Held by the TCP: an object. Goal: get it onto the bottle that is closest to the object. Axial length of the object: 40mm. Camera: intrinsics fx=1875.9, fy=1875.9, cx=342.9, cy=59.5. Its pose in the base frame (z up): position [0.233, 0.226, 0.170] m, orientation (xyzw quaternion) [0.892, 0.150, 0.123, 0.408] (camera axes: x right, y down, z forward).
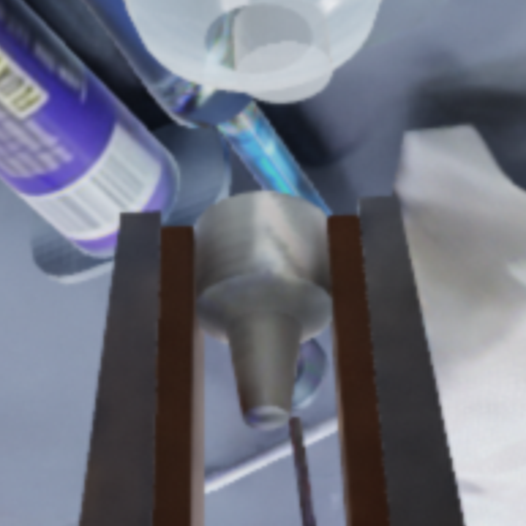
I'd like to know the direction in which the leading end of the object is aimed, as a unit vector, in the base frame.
[0.05, 0.01, -1.00]

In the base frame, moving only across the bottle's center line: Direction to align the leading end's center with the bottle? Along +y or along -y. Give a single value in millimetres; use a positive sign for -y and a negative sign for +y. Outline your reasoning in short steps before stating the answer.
Move right ≈ 3.5 mm, along [0.92, 0.40, 0.00]
Move to the far side ≈ -1.6 mm, along [0.40, -0.92, 0.00]
y: 3.5 × 0.4 + -1.6 × -0.92 = 2.9 mm
=> -2.9

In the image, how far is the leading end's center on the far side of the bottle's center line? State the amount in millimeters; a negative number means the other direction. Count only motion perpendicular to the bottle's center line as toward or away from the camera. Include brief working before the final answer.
Leading end at (262, 231), bottle at (284, 73)
Gap along the axis ≈ 17.7 mm
Pushed straight on, it lands at (250, 86)
Its miss has a component of 10.1 px to the far side
Scale that way ≈ 6.32 px/mm
Offset = 10.1 / 6.32 = 1.6 mm
=> 1.6

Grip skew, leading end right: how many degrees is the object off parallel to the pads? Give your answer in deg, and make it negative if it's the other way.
1

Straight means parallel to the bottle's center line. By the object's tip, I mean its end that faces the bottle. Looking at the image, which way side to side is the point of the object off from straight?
Right

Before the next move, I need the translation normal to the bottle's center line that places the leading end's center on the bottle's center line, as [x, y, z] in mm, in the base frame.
[2.6, 2.9, 0.0]

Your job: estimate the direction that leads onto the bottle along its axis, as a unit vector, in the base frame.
[0.00, 0.00, -1.00]
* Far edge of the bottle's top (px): (287, 103)
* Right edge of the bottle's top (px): (333, 68)
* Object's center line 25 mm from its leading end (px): (266, 471)
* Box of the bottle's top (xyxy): [236, 41, 332, 103]
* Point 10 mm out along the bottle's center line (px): (292, 153)
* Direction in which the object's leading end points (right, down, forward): [-0.04, -0.76, 0.64]
